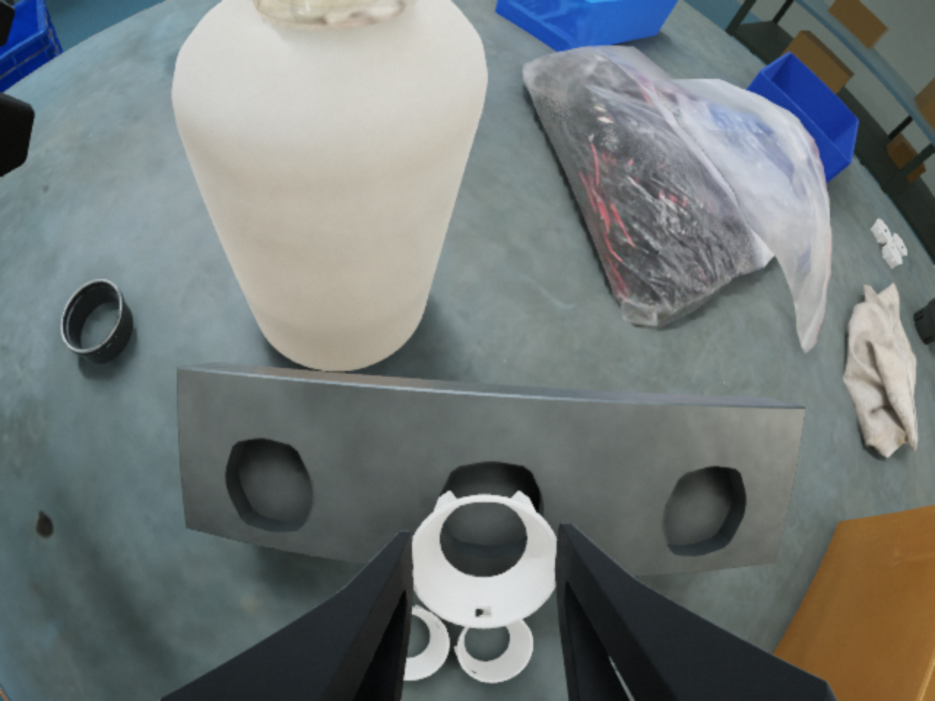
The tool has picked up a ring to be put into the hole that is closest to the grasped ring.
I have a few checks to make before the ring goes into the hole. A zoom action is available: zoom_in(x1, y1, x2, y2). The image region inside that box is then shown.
zoom_in(370, 400, 610, 640)
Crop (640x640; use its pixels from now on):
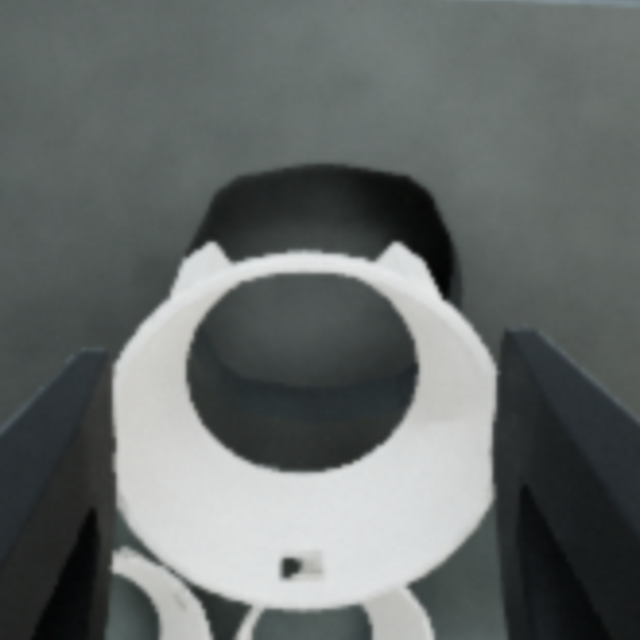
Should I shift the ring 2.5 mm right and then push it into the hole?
Yes. It's already straight, so go ahead.
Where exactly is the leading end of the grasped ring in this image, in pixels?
x=302, y=373
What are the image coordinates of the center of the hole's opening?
x=321, y=299
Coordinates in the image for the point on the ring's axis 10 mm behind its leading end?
x=303, y=414
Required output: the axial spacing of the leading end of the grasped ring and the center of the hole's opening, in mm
21.5 mm
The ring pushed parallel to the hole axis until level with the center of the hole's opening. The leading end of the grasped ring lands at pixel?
x=301, y=299
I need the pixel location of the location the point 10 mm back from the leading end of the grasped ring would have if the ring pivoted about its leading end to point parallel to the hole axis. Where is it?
x=303, y=416
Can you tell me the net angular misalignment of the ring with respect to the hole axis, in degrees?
2°
